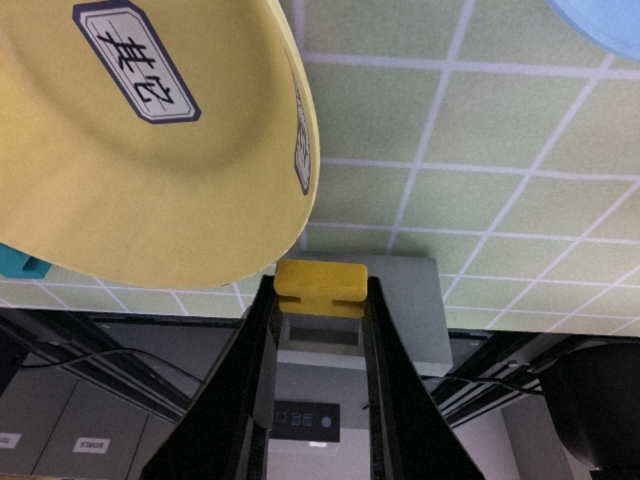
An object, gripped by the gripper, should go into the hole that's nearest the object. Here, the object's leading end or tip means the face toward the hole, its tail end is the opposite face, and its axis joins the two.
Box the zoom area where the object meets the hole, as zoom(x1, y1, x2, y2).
zoom(250, 260, 380, 390)
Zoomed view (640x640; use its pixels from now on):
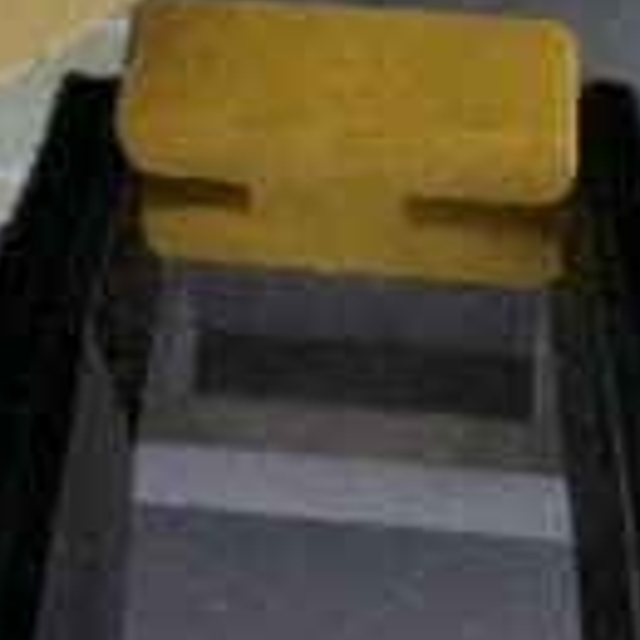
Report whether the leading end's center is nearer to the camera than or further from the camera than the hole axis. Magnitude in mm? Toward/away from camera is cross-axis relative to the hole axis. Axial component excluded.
further, 2 mm
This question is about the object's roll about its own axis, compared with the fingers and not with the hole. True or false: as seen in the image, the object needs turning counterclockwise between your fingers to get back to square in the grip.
True
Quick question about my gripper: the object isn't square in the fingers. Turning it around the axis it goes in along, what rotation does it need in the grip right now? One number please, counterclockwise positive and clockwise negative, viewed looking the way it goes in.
4°
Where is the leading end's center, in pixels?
(355, 214)
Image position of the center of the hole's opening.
(357, 344)
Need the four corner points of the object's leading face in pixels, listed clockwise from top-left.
(173, 144), (555, 172), (552, 291), (150, 258)
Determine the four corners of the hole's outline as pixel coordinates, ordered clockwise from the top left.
(185, 271), (543, 299), (541, 422), (164, 390)
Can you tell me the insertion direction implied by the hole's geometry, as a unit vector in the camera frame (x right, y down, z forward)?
[0.03, 0.63, 0.78]
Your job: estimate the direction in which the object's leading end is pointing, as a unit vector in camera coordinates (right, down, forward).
[0.03, 0.64, 0.76]
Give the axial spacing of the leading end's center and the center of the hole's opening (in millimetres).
22 mm
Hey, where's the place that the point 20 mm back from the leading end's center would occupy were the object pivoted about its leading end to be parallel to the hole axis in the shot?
(349, 87)
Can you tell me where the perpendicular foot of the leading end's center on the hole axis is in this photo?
(350, 235)
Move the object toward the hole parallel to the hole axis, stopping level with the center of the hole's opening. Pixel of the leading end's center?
(361, 325)
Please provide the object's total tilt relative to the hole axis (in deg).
1°
